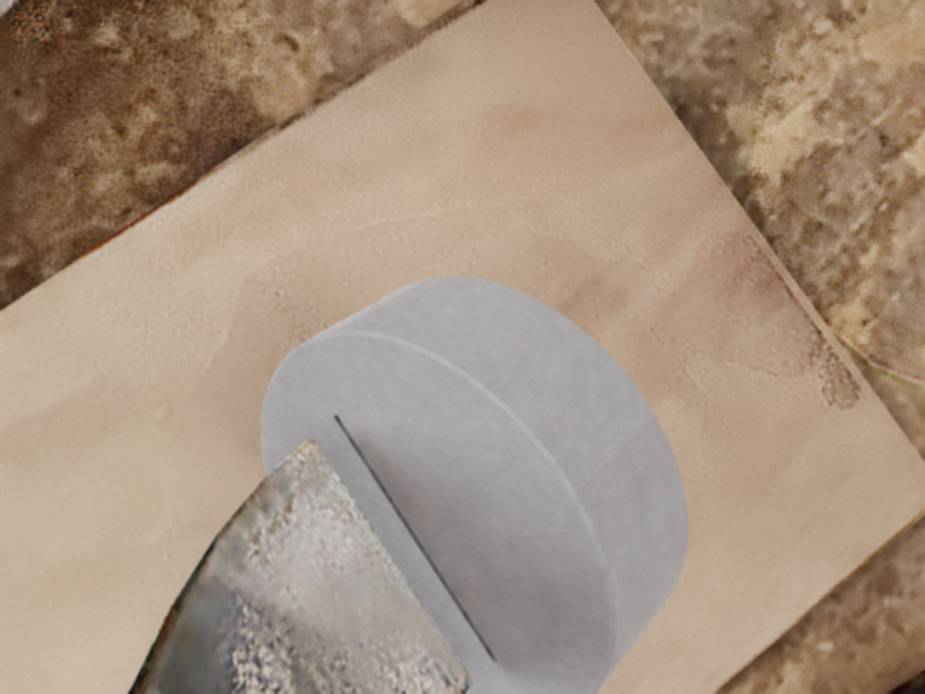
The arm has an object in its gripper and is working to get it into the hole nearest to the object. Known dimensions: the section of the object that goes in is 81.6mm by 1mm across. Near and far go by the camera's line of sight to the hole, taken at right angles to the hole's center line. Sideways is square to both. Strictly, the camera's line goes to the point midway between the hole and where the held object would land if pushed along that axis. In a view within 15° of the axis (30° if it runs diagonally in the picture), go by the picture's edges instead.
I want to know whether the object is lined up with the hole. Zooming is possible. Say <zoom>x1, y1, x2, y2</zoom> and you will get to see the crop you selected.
<zoom>180, 284, 590, 694</zoom>
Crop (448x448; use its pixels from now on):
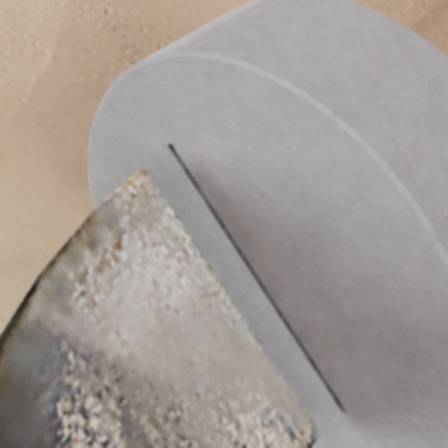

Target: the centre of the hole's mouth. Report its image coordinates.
(257, 278)

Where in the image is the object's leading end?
(232, 302)

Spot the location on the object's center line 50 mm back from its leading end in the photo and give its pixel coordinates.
(116, 421)

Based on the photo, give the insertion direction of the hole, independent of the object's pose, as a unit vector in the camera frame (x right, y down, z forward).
[0.60, -0.40, 0.69]

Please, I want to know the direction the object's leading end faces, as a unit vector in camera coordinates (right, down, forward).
[0.42, -0.30, 0.85]

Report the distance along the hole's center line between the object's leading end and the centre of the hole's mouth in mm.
9 mm

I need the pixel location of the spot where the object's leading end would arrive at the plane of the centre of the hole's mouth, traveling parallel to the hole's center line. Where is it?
(254, 283)

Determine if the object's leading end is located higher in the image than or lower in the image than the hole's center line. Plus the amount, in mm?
Lower, 1 mm

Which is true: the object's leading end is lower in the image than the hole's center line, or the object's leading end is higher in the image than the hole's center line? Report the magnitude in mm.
Lower, 1 mm

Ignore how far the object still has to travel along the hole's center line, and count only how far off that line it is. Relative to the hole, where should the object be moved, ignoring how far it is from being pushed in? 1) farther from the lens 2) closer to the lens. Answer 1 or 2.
2

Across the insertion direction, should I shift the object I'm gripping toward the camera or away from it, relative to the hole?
I should shift it toward the camera.

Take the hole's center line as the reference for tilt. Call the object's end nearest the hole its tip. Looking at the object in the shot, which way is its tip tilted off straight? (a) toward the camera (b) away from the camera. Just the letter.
b

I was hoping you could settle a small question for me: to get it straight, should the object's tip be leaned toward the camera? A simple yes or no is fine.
Yes
